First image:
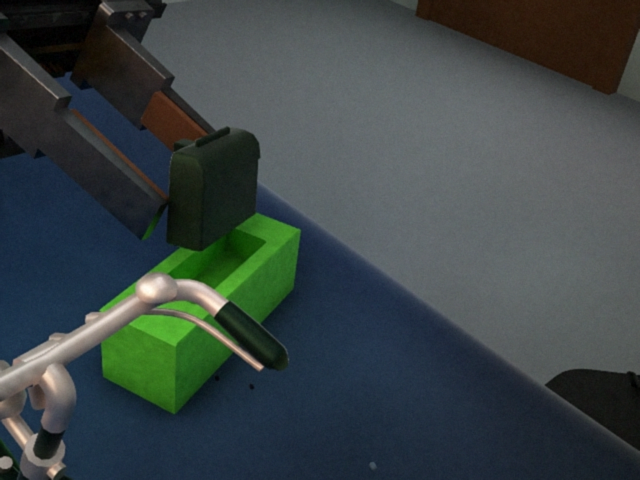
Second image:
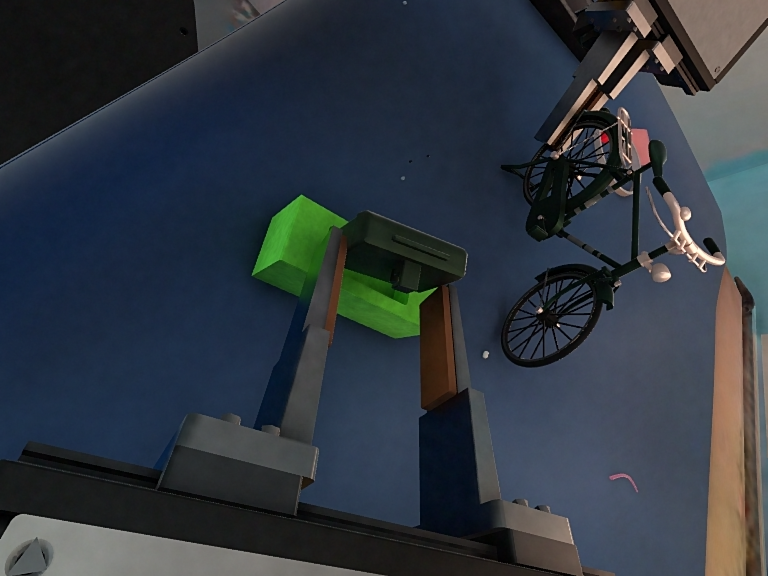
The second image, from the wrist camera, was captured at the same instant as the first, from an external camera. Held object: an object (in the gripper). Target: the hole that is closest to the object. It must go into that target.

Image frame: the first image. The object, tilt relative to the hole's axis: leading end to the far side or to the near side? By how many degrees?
near side, 10 deg

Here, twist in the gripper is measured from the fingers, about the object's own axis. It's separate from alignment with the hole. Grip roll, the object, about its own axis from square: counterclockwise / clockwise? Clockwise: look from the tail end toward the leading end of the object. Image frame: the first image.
counterclockwise

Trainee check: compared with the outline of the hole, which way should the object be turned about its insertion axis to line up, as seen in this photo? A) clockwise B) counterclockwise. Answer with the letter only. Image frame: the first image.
A

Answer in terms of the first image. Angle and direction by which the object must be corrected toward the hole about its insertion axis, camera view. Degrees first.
5° clockwise

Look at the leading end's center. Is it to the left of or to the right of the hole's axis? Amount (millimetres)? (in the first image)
left, 0.5 mm

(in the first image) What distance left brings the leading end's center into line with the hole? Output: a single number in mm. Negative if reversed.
-0.5

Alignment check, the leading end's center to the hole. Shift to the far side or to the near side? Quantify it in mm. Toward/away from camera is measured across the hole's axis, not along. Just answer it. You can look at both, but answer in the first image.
near side, 4.3 mm

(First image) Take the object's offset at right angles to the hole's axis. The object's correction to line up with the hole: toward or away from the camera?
Toward

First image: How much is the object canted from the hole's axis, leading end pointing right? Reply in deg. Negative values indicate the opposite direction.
-1

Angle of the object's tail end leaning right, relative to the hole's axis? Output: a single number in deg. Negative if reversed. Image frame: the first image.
1

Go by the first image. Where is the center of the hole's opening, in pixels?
[213, 262]

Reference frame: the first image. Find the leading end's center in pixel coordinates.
[213, 228]

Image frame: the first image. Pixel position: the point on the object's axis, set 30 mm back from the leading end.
[219, 146]

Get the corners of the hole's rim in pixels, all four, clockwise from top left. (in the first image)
[151, 286], [228, 225], [267, 241], [195, 305]

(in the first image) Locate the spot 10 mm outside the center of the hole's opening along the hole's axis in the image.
[214, 239]

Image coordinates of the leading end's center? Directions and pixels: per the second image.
[379, 263]

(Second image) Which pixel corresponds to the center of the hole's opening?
[370, 267]

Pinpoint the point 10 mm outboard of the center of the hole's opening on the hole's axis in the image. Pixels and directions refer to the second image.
[384, 261]

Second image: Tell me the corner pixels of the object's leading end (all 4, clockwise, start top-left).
[334, 230], [425, 263], [420, 293], [326, 263]

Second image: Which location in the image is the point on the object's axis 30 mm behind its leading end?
[418, 243]

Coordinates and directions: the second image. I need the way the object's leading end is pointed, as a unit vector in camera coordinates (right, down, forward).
[-0.45, 0.17, 0.87]

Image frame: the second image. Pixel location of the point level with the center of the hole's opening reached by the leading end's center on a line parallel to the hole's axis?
[362, 269]

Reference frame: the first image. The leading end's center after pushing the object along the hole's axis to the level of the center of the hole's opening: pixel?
[212, 255]
